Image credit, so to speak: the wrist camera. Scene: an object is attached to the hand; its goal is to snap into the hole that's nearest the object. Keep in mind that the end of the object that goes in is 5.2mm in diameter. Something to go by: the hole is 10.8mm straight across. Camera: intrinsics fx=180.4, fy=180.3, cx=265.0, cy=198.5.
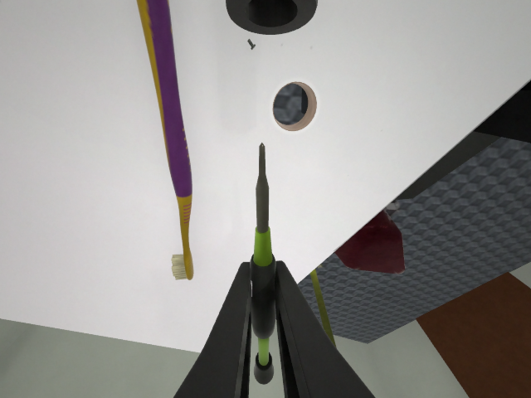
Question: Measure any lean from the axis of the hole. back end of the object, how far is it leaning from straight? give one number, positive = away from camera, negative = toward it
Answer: +10°
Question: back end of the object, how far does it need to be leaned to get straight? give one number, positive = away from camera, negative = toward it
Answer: -10°
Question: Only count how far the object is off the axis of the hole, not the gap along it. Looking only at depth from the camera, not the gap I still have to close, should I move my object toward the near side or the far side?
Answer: Toward the far side.
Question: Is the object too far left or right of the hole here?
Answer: left
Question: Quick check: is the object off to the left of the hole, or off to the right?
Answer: It's off to the left.
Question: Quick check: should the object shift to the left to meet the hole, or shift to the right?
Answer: It should shift to the right.
